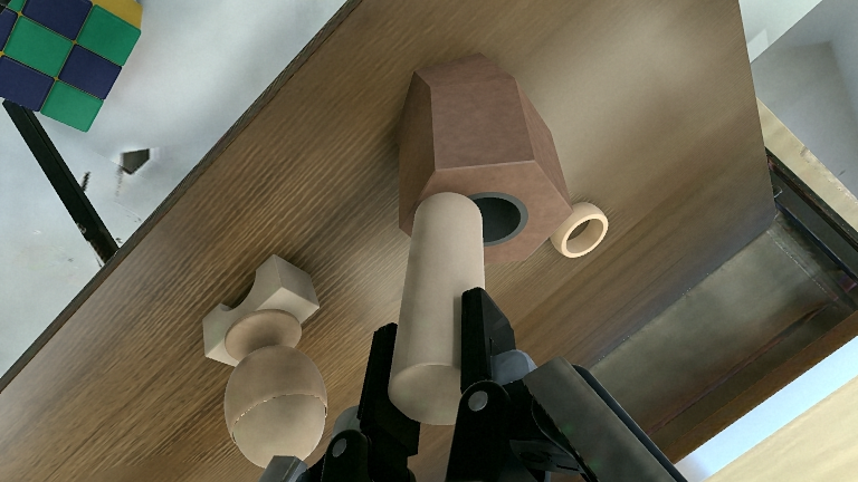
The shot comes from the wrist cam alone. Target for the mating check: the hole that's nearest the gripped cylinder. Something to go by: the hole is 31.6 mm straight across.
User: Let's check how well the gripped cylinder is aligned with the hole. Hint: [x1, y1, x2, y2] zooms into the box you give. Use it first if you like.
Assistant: [270, 132, 620, 482]
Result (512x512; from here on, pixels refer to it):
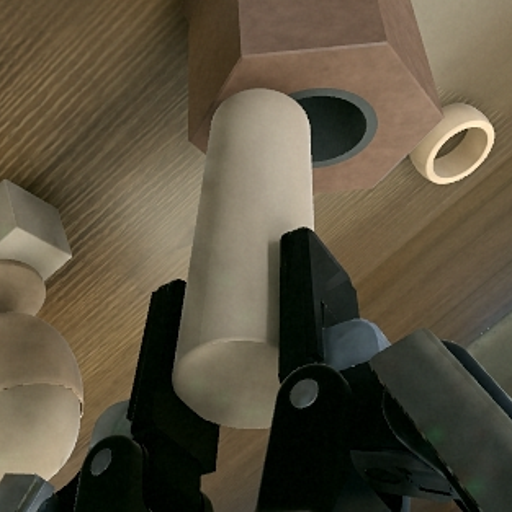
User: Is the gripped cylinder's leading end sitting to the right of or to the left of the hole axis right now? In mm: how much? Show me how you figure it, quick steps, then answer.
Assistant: Leading end at (260, 129), hole at (315, 130)
Gap along the axis ≈ 4.1 mm
Pushed straight in, it lands at (259, 118)
Its miss has a component of 54.0 px left
Scale that way ≈ 3.29 px/mm
Offset = 54.0 / 3.29 = 16.4 mm
Final answer: left, 16.4 mm
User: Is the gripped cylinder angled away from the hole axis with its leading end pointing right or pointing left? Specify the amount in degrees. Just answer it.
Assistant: right, 3°
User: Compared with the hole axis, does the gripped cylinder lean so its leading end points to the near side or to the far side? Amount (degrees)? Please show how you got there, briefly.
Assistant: If it were straight, the gripped cylinder would be seen about 50° from end-on
It's seen about 35° from end-on
Its rear end leans 50 - 35 = 15° to the near side, so its leading end points to the far side
Final answer: far side, 15°
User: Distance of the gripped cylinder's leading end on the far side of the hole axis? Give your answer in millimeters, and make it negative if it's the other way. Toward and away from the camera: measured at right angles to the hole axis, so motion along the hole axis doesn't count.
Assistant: -8.5
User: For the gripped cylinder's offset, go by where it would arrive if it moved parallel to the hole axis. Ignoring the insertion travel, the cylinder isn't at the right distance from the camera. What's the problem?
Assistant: It's too close to the camera.
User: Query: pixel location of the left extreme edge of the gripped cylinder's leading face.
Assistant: (211, 132)
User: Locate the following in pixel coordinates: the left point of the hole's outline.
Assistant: (264, 136)
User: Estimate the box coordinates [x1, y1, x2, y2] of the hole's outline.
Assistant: [264, 96, 366, 162]
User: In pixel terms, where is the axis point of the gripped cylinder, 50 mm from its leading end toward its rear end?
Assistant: (253, 246)
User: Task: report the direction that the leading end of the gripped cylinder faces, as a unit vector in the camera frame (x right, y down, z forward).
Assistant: [0.06, -0.60, 0.79]
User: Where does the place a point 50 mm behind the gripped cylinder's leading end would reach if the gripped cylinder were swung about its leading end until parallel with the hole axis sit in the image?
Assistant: (271, 278)
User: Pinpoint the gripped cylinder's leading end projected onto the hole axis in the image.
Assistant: (316, 141)
